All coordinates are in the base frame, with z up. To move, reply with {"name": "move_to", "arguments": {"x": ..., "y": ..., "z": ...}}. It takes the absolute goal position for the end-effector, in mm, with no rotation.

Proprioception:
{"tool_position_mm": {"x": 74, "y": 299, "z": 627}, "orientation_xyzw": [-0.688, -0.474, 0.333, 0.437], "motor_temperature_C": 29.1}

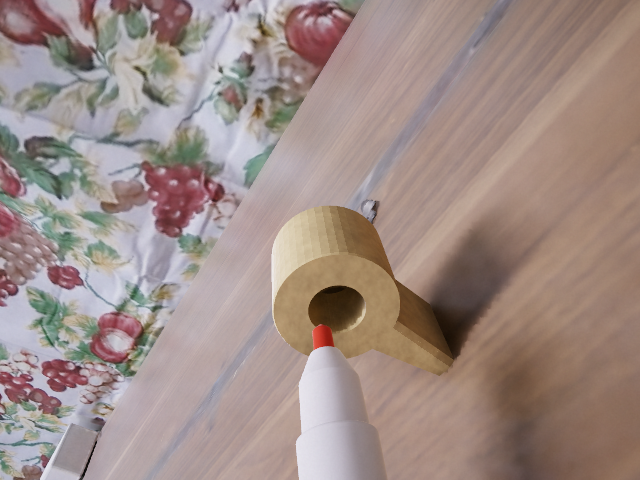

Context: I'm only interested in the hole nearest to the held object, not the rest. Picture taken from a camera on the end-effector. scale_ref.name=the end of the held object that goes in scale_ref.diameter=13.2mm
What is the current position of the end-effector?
{"x": 74, "y": 299, "z": 627}

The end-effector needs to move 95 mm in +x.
{"name": "move_to", "arguments": {"x": 169, "y": 299, "z": 627}}
